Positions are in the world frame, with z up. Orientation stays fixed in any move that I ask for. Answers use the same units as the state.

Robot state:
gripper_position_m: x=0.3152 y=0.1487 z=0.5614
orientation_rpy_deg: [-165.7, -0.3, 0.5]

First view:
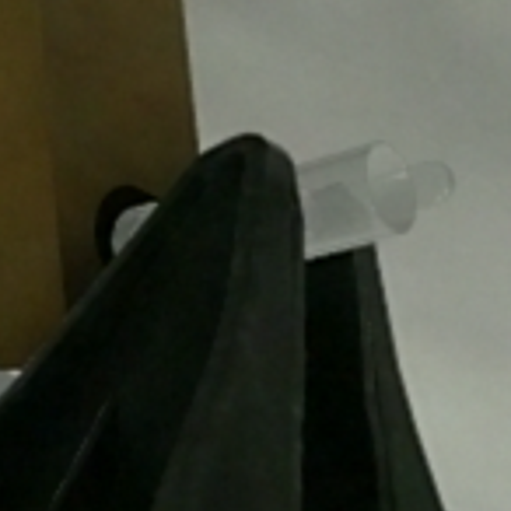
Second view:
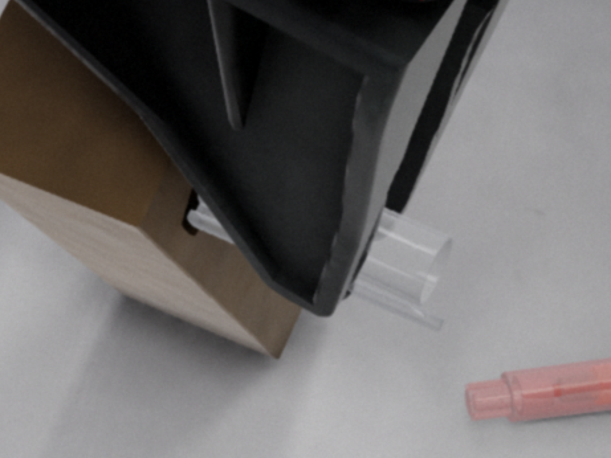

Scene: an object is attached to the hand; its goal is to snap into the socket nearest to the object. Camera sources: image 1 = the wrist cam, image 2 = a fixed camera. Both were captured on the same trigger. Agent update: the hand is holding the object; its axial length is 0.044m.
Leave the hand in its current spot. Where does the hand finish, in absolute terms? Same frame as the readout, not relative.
x=0.3152 y=0.1487 z=0.5614
